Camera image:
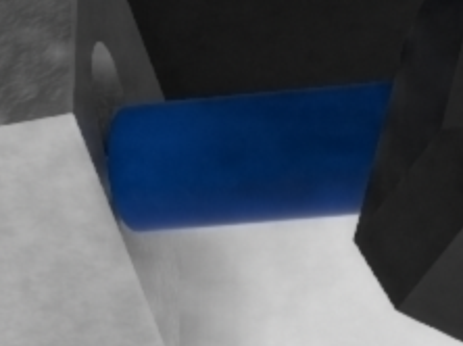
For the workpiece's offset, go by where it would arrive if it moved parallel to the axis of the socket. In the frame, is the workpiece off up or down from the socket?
down
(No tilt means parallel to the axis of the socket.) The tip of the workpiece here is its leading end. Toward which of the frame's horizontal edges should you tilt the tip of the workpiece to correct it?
Toward the bottom edge
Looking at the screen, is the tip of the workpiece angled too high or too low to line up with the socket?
Too high
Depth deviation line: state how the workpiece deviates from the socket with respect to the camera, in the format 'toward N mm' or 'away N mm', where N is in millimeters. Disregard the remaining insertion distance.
toward 5.1 mm
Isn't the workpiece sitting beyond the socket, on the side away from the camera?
No
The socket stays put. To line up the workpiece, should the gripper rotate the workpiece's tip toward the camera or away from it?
Rotate the tip 11° toward the camera.
